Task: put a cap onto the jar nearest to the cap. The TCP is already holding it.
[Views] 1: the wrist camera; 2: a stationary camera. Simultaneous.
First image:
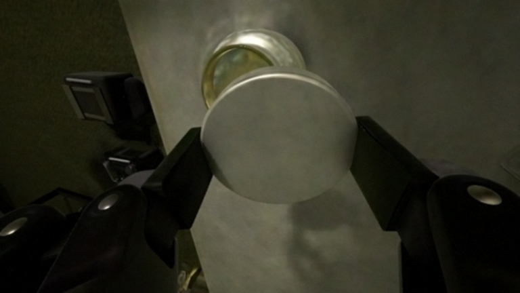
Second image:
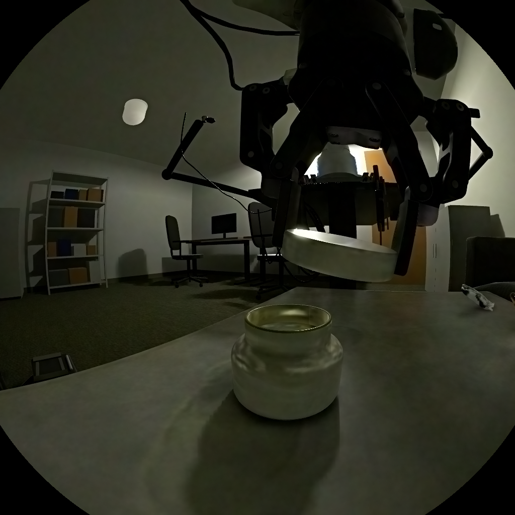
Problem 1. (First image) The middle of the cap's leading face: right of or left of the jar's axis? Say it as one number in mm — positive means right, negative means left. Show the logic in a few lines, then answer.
Leading end at x=276, y=138, jar at x=239, y=95
Gap along the axis ≈ 36.9 mm
Pushed straight on, it lands at x=288, y=114
Its miss has a component of 49.5 px right
Scale that way ≈ 1.46 px/mm
Offset = 49.5 / 1.46 = 33.9 mm
Answer: 33.9

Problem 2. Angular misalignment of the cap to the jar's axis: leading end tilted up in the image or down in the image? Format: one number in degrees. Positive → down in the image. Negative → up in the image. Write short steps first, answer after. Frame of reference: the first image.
Leading end at x=276, y=138
10 mm back along its center line: x=276, y=151
If it were straight, that would be at x=271, y=149
The difference has a component of 1.7 px down in the image
At about 2.02 px/mm, that's 1.7 / 2.02 = 0.8 mm
Its tail end leans asin(0.8 / 10) = 5° that way, so its leading end points up in the image
Answer: -5

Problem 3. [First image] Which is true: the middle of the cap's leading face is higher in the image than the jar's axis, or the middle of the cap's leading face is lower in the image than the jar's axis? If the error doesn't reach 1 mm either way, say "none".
Lower

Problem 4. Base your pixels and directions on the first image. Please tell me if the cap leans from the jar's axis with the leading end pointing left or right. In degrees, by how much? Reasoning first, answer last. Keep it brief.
Leading end at x=276, y=138
10 mm back along its center line: x=276, y=151
If it were straight, that would be at x=271, y=149
The difference has a component of 5.1 px right
At about 2.32 px/mm, that's 5.1 / 2.32 = 2.2 mm
Its tail end leans asin(2.2 / 10) = 13° that way, so its leading end points left
Answer: Left, 13°
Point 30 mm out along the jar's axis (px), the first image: x=217, y=108
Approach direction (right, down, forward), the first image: [0.29, -0.47, 0.83]
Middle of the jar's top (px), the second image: x=288, y=315
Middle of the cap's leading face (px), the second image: x=337, y=262
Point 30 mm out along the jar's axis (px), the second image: x=288, y=271
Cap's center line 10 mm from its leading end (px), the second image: x=341, y=244
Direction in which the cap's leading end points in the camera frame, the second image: [-0.13, 0.97, 0.23]
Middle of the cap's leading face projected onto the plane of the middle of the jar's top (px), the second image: x=334, y=325
